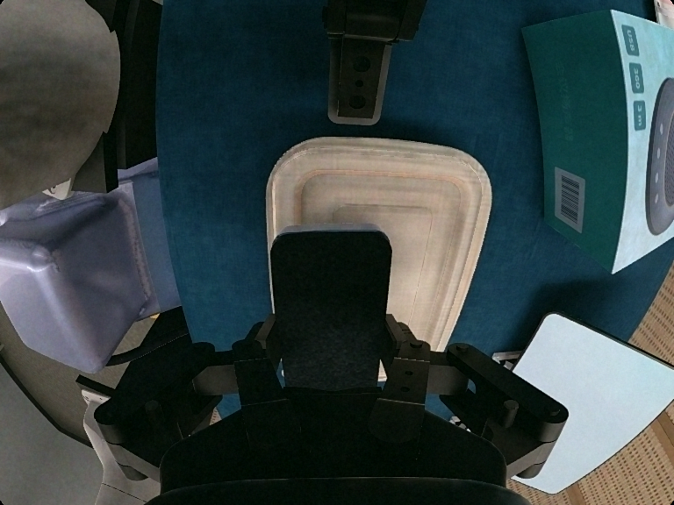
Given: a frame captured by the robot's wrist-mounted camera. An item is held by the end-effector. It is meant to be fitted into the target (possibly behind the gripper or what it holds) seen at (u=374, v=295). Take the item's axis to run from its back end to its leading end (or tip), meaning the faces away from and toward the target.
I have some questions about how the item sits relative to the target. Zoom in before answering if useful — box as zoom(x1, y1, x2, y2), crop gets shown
zoom(180, 30, 600, 450)
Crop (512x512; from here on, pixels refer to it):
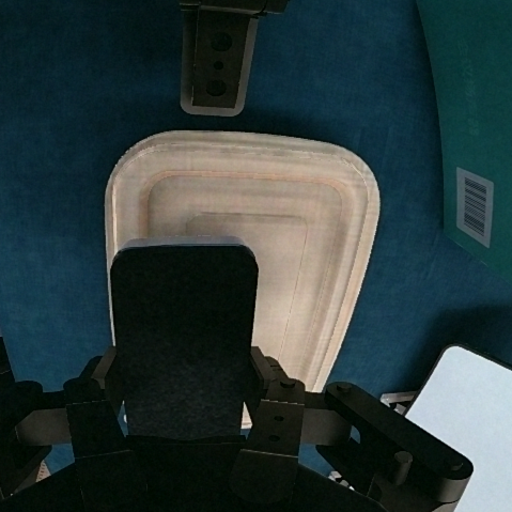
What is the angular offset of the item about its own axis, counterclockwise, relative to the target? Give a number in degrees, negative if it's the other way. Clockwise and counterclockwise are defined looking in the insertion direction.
+2
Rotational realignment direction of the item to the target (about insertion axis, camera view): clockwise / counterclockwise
clockwise
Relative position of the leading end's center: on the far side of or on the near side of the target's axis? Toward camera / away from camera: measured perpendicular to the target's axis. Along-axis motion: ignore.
Far side
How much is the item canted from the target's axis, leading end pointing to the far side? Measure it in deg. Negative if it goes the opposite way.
+8
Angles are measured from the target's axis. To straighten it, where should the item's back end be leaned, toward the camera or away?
It should be leaned away from the camera.
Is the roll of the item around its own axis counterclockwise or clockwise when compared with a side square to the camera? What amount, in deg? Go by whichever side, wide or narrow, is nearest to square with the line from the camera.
0°
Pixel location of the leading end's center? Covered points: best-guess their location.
(183, 353)
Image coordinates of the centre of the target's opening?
(236, 324)
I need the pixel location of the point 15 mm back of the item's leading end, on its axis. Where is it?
(183, 372)
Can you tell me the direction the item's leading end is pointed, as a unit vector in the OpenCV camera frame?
[-0.03, -0.36, 0.93]
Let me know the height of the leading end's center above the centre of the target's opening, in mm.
14.3
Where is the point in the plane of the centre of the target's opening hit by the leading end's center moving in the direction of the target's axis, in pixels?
(183, 334)
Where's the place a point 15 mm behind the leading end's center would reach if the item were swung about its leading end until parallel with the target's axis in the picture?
(183, 376)
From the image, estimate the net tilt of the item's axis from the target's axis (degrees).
8
